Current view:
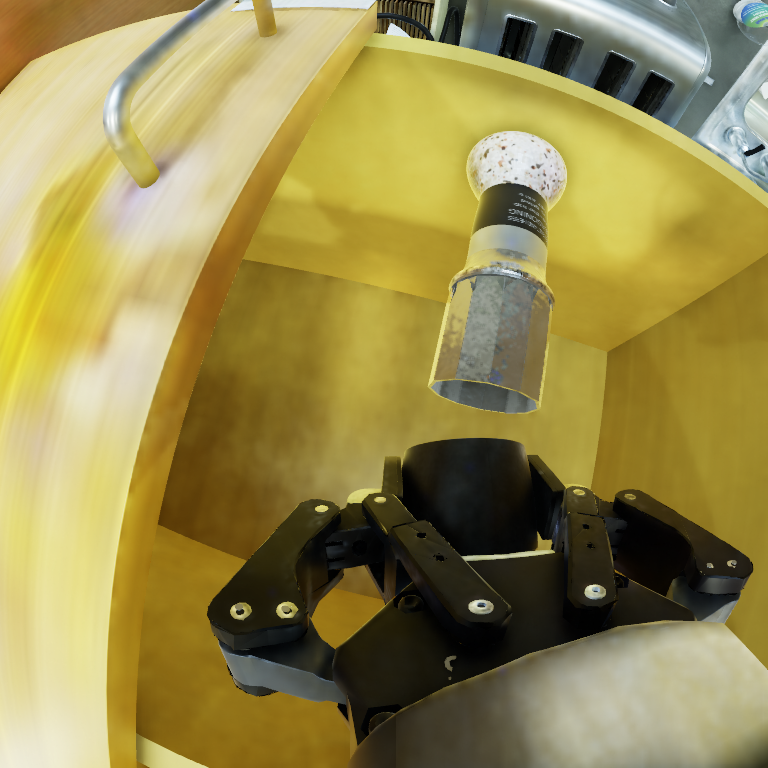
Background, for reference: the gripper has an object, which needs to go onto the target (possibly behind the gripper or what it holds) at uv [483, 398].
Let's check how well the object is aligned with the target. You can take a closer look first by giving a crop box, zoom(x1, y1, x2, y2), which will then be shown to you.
zoom(290, 270, 590, 570)
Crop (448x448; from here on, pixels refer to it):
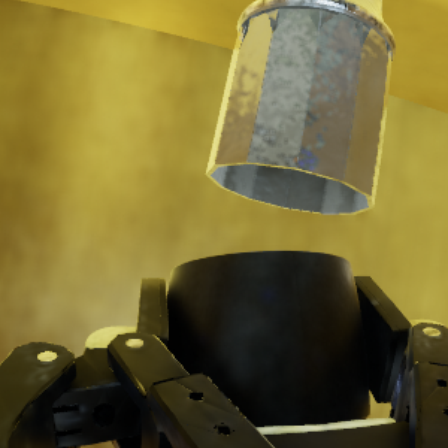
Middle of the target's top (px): (289, 191)
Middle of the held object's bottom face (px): (260, 269)
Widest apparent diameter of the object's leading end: 181 px
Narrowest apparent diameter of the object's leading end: 33 px
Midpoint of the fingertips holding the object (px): (252, 305)
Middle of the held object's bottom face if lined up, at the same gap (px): (272, 272)
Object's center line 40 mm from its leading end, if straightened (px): (227, 407)
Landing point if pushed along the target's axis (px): (278, 188)
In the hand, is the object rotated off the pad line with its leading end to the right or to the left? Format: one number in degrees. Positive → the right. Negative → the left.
0
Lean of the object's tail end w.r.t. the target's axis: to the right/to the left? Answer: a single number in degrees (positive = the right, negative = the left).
+15
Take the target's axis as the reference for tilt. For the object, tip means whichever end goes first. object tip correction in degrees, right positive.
15
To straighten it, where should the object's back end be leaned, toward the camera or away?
It should be leaned away from the camera.
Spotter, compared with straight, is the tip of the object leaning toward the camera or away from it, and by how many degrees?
Away from the camera, 5°
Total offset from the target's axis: 3.5 mm
